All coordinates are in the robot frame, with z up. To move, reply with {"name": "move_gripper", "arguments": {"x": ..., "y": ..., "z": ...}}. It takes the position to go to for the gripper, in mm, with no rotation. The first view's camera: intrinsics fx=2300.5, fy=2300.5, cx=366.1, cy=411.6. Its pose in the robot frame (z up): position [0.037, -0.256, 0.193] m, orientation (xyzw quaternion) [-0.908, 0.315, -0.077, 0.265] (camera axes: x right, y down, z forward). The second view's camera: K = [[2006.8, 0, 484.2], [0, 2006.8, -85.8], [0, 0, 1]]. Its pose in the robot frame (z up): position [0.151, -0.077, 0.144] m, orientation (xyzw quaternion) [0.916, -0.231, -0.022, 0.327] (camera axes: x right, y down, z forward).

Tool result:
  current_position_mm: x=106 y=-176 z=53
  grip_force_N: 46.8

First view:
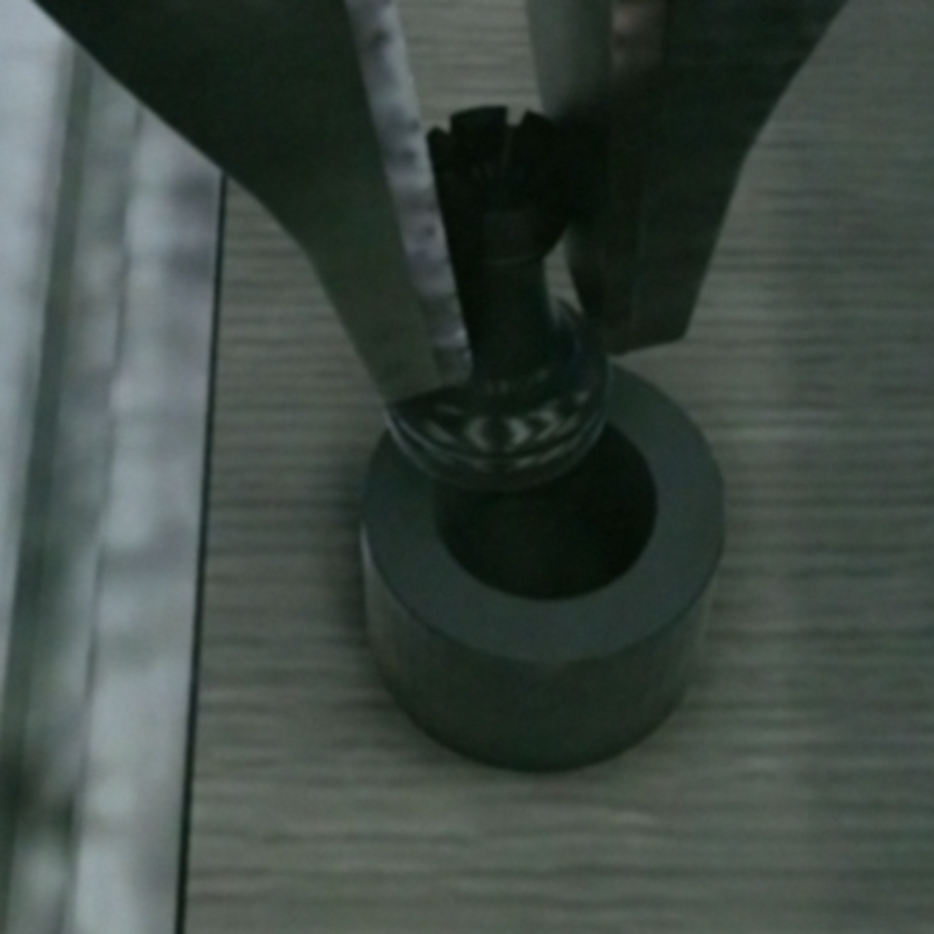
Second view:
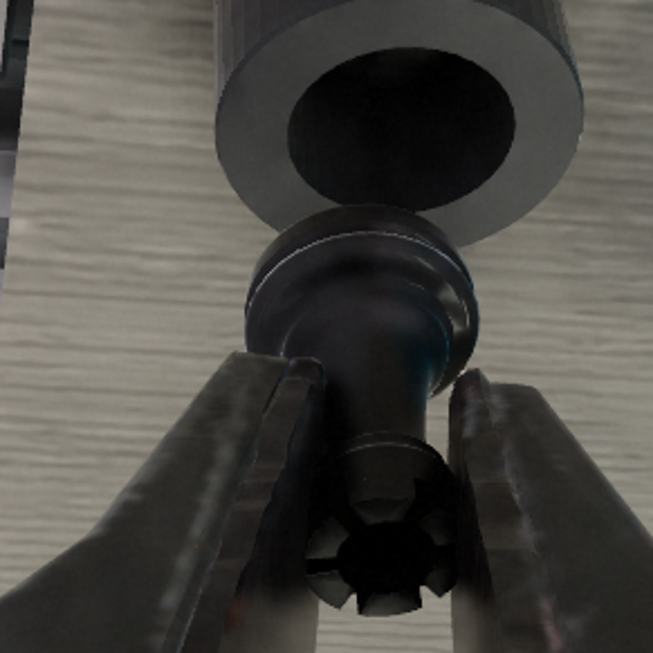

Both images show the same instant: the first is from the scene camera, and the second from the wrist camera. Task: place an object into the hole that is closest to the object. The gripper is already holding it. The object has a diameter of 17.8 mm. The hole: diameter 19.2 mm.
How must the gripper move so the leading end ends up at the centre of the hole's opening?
{"name": "move_gripper", "arguments": {"x": 110, "y": -178, "z": 36}}
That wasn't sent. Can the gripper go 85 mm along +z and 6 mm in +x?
{"name": "move_gripper", "arguments": {"x": 112, "y": -176, "z": 138}}
